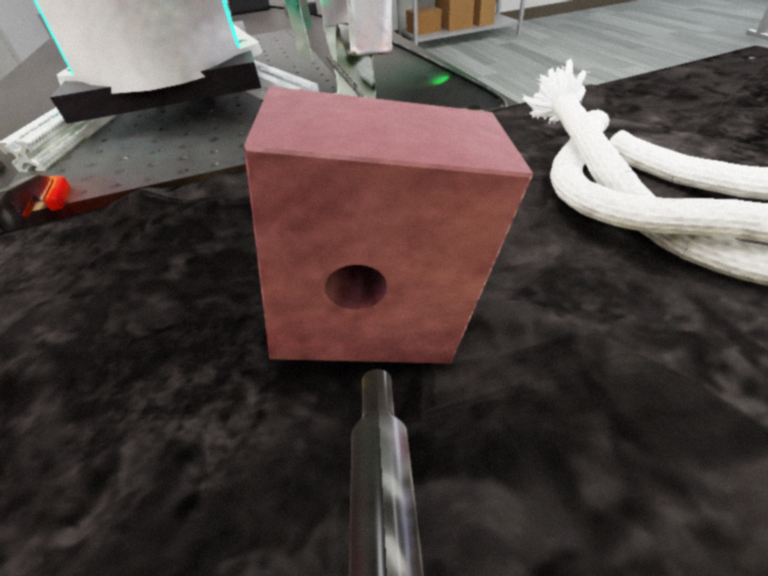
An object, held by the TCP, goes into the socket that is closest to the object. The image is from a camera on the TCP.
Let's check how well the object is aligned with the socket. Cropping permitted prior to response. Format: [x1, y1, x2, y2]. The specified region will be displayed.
[190, 180, 570, 560]
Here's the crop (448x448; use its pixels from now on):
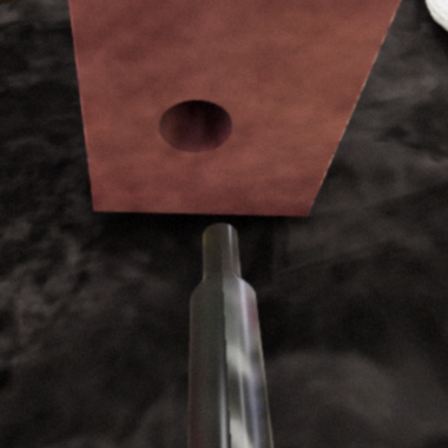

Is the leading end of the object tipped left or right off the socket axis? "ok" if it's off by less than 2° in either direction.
ok

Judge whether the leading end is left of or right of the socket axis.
Right

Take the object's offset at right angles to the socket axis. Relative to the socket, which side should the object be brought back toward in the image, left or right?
Left

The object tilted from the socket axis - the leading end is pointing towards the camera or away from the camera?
Away

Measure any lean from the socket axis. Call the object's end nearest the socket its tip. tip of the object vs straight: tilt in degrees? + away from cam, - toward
+11°
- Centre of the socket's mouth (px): (196, 127)
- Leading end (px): (220, 235)
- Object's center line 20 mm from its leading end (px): (225, 342)
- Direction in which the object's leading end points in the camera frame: [-0.05, -0.56, 0.83]
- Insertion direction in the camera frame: [-0.06, -0.70, 0.71]

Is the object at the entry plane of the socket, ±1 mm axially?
No
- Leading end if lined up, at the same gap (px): (197, 230)
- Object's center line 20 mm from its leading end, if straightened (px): (226, 354)
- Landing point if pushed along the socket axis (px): (214, 132)
